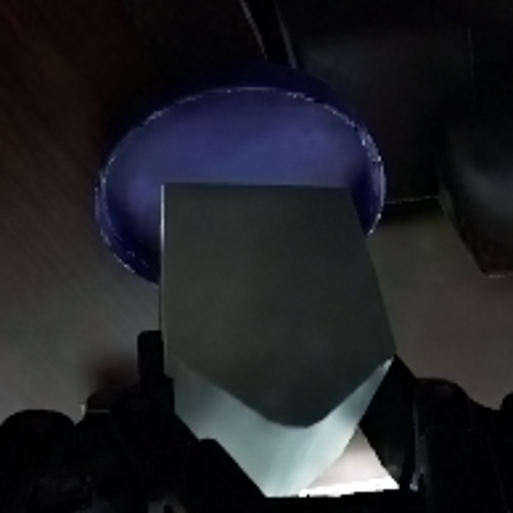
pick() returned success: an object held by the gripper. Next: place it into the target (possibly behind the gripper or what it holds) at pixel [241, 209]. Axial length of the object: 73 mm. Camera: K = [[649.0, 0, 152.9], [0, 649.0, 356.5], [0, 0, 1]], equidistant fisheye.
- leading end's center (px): (246, 249)
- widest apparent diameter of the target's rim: 280 px
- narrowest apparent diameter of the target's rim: 210 px
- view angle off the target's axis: 42.2°
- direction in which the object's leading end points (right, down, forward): [-0.02, -0.82, 0.57]
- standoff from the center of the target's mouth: 21.7 mm
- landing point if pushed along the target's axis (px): (240, 200)
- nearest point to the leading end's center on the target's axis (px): (248, 257)
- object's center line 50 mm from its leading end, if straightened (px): (263, 395)
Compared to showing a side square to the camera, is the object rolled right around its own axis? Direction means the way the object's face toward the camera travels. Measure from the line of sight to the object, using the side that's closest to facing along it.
yes
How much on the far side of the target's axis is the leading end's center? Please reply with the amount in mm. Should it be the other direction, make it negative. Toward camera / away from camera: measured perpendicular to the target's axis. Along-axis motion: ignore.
-3.9
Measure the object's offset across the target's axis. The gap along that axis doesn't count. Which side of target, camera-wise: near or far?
Near.
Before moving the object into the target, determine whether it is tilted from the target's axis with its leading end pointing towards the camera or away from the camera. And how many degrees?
towards, 0.5°
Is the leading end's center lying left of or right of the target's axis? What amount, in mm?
left, 0.1 mm
